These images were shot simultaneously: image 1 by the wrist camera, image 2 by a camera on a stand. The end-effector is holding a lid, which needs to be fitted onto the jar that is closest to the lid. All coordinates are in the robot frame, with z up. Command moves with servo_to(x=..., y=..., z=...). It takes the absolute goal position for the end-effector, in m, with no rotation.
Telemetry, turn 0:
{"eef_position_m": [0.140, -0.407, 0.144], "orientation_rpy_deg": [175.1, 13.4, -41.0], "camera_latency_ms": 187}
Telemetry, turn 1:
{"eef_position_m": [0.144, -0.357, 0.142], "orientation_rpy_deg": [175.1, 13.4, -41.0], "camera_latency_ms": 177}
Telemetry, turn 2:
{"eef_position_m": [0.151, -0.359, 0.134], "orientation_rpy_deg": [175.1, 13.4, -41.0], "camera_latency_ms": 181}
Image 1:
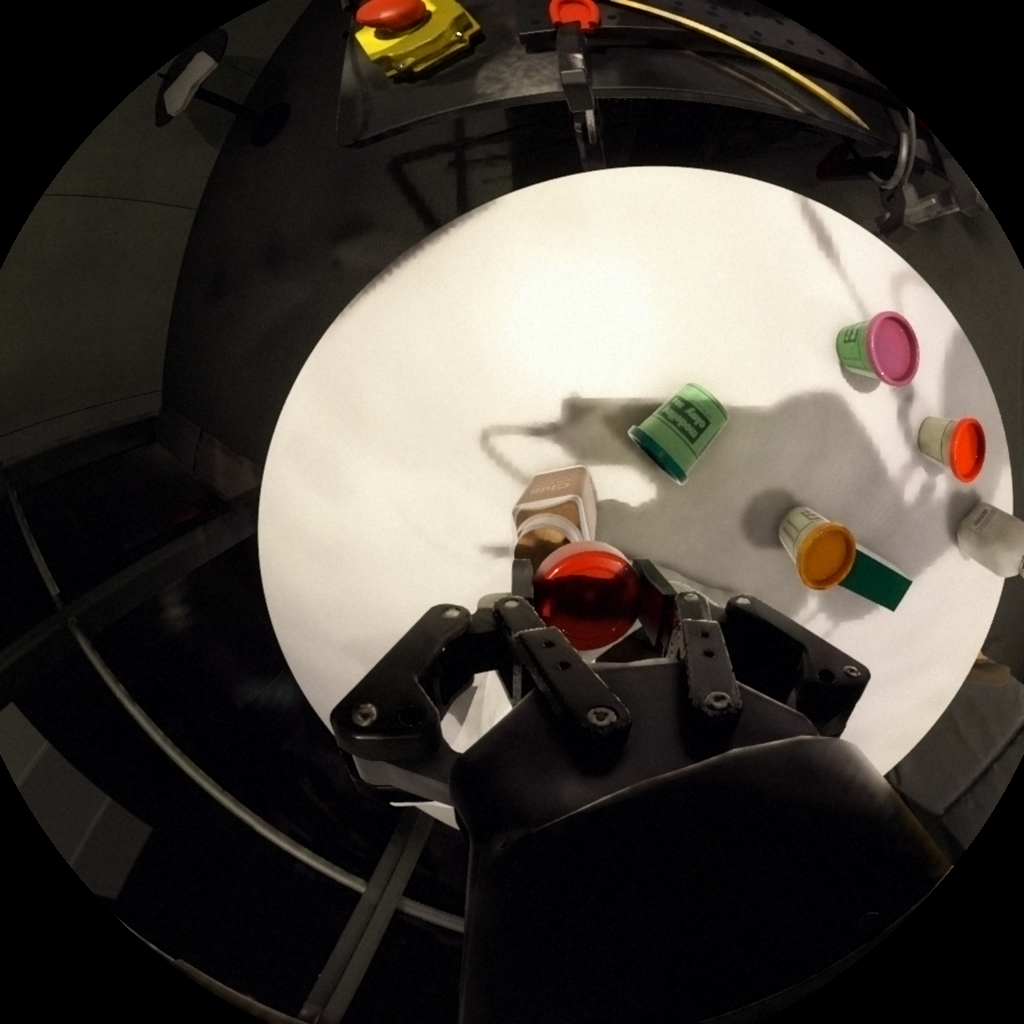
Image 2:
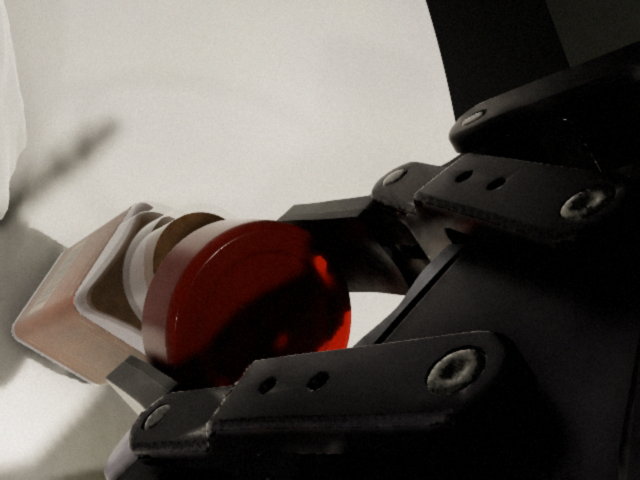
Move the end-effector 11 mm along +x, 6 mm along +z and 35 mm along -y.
servo_to(x=0.162, y=-0.394, z=0.140)
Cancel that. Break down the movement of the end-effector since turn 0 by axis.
[0.011, 0.048, -0.010]
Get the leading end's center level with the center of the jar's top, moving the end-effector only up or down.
servo_to(x=0.151, y=-0.359, z=0.098)
